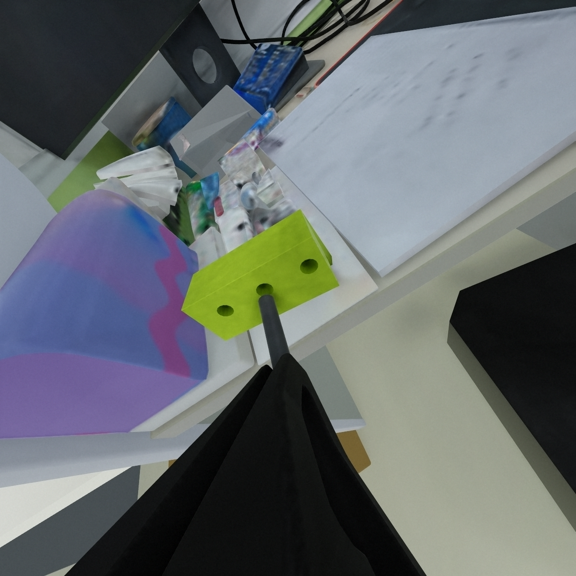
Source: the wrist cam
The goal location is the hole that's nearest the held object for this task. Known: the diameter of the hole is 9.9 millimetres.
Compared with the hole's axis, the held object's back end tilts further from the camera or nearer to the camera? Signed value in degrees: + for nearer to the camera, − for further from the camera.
-2
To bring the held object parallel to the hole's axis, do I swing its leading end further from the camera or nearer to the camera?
further
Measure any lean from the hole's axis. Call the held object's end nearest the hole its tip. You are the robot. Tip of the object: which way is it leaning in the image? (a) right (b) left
b
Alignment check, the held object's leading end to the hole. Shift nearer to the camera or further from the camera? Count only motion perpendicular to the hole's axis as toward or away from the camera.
nearer
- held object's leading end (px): (265, 299)
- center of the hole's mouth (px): (264, 290)
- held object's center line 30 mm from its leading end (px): (277, 344)
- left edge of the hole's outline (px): (255, 290)
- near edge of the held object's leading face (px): (265, 293)
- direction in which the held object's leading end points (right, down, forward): [-0.25, -0.67, 0.70]
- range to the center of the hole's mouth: 12.3 cm
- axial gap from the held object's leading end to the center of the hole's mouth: 3.1 mm
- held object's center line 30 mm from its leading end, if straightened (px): (268, 344)
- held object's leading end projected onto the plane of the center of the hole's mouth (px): (265, 295)
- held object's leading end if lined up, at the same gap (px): (265, 293)
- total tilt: 8°
